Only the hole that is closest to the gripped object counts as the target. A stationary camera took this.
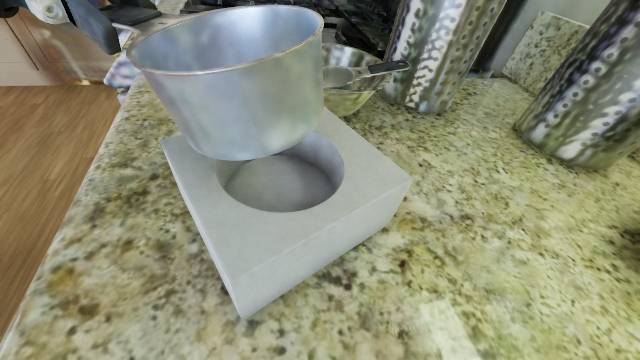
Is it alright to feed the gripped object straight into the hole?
Not yet. Swing the gripped object's top 12 deg to the right, pivoting on its bottom. Shift the gripped object 15 mm to the right and 7 mm toward the viewer. Then guide it straight in.
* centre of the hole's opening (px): (282, 161)
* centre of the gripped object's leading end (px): (256, 116)
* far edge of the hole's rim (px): (280, 124)
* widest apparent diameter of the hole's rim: 130 px
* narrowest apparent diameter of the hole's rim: 87 px
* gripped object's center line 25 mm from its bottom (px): (243, 75)
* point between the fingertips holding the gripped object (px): (134, 32)
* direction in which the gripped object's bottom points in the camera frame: [0.09, 0.68, 0.72]
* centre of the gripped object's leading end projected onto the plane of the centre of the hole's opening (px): (258, 153)
